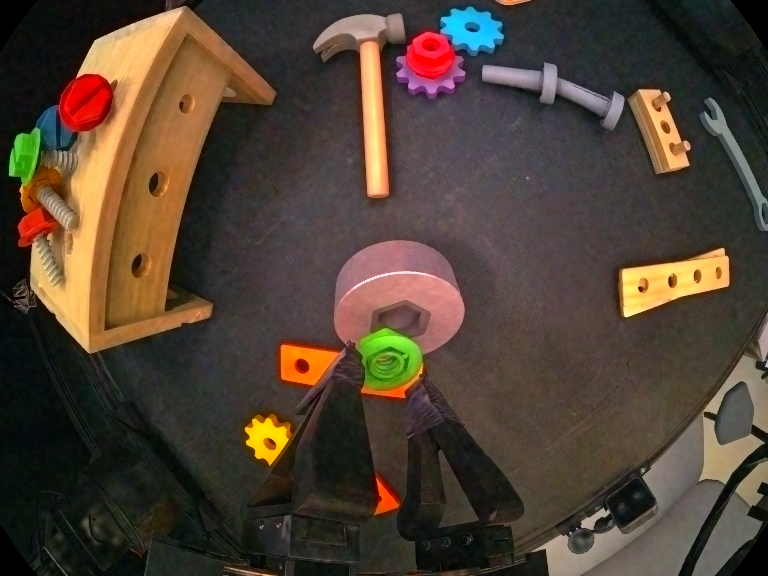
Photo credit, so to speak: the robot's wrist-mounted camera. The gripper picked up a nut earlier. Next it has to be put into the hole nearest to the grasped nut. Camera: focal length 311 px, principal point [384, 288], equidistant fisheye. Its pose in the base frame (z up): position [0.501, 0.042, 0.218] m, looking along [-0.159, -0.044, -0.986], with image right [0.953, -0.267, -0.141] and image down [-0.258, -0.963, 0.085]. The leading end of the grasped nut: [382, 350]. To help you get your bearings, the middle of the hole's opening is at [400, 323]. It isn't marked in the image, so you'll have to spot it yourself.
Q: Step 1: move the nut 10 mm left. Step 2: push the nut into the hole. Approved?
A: Not yet. That move goes the wrong way. Swing the nut's back end 8° left and 15° to the far side, pivoting on its leading end. Move the nut 10 mm right. Then slide it straight in.
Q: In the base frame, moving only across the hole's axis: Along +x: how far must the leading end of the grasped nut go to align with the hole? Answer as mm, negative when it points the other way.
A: +10
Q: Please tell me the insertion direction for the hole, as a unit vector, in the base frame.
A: [0.00, 0.64, -0.77]
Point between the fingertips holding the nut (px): [386, 360]
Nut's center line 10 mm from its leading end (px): [386, 362]
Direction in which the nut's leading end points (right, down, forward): [-0.17, -0.44, 0.88]
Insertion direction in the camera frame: [-0.06, -0.68, 0.73]
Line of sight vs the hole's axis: 50°
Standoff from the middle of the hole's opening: 17 mm
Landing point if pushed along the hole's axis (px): [381, 324]
